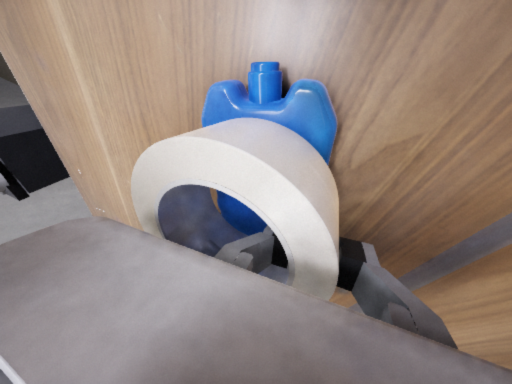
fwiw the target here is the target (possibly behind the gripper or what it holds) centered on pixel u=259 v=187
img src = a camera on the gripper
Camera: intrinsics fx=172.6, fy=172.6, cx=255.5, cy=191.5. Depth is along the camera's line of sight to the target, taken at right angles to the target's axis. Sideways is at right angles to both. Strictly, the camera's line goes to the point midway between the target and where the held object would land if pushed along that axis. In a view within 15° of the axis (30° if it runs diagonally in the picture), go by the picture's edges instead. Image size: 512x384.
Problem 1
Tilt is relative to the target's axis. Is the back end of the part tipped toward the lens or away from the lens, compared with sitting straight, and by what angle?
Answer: Toward the lens, 3°

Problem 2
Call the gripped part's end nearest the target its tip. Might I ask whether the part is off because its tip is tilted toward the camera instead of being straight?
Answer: No

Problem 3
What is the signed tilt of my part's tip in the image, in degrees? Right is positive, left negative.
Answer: 4°

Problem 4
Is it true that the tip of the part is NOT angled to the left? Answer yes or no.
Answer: yes

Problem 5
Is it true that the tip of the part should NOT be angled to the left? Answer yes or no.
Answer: no

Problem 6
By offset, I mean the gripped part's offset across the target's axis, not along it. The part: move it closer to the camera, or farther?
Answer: Closer

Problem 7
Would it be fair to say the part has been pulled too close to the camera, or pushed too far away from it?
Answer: pushed
